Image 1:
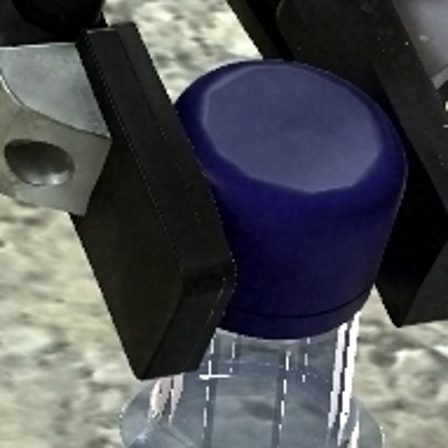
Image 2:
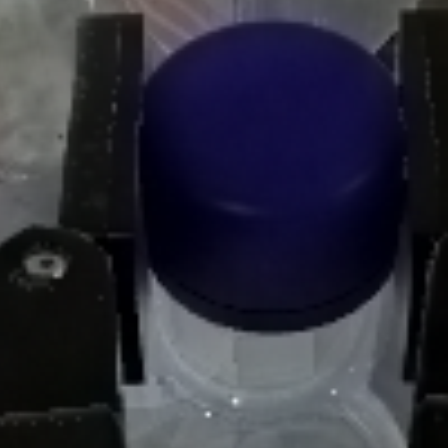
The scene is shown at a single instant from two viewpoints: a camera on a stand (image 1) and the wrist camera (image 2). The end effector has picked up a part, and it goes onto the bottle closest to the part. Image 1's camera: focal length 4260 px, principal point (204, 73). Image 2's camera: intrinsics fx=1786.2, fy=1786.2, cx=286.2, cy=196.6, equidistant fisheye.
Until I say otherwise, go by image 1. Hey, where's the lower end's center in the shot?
(255, 254)
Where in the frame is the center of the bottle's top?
(266, 299)
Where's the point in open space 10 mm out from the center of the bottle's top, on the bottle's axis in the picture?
(273, 226)
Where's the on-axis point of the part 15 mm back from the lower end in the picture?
(283, 164)
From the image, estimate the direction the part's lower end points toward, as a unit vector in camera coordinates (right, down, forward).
[-0.21, 0.74, 0.64]
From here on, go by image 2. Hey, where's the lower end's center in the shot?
(273, 228)
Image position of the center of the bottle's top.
(258, 246)
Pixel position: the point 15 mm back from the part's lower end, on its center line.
(270, 139)
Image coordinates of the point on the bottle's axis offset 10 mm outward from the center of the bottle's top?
(256, 211)
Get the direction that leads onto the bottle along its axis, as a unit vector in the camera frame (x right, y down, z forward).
[0.00, 0.40, 0.91]
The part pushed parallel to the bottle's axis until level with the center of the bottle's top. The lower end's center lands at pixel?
(273, 249)
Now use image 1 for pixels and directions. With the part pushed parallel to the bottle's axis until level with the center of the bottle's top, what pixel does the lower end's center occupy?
(250, 299)
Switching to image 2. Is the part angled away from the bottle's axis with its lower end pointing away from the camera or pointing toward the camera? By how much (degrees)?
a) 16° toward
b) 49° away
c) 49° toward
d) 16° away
a
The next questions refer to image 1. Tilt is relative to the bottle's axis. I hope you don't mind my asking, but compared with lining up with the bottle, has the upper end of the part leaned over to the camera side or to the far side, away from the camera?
Camera side
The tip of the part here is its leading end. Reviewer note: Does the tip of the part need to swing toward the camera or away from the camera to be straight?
The tip needs to swing 14° toward the camera.
